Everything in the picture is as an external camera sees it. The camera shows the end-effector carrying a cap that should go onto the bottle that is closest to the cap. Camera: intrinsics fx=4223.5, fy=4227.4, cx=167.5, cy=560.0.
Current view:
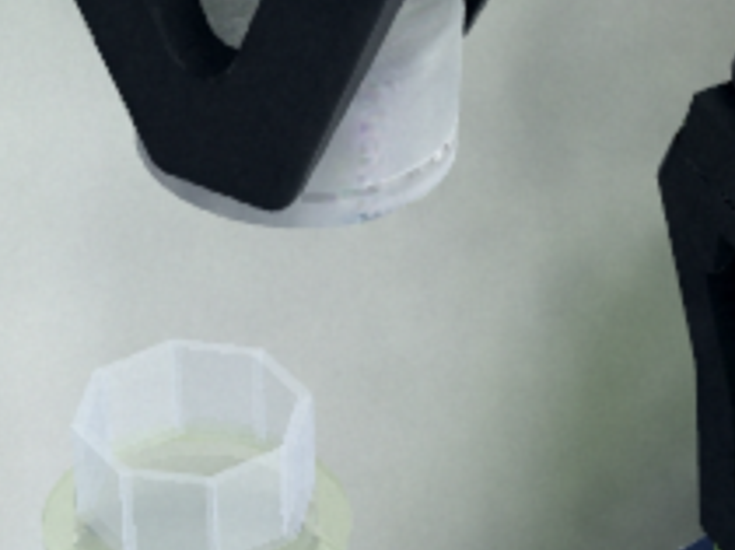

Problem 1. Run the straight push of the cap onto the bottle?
Not yet. Tilt the cap's rear end 3.6 degrees to the left, pivoting on its leading end. Move the cap 11.4 mm to the left and 1.2 mm away from the viewer. Then guide it straight on.
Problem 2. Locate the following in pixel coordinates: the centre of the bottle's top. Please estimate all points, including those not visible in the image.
(191, 411)
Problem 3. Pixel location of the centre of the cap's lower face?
(295, 135)
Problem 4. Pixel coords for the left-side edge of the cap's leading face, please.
(134, 134)
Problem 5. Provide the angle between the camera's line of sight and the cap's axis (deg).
56.0 degrees
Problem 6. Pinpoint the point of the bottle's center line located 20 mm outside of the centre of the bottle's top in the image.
(182, 249)
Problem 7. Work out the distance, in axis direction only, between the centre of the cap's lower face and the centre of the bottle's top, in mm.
33.7 mm
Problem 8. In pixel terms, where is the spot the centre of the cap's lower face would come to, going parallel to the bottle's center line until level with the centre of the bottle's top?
(304, 413)
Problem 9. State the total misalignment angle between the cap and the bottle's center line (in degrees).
3.6 degrees
